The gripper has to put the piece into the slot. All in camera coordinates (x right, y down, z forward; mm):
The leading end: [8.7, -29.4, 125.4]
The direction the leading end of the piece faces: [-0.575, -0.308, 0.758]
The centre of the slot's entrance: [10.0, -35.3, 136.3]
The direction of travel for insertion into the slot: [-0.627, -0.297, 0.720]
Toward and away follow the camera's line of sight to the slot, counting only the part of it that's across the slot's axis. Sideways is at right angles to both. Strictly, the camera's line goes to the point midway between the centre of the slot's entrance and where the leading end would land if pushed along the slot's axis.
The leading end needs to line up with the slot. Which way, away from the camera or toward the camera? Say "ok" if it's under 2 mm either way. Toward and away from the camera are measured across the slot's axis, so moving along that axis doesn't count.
away
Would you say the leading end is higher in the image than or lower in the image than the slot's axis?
lower
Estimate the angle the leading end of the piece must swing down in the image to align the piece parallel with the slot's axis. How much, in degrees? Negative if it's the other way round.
1
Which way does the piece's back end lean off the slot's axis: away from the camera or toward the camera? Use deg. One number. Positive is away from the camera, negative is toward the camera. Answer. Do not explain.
-4
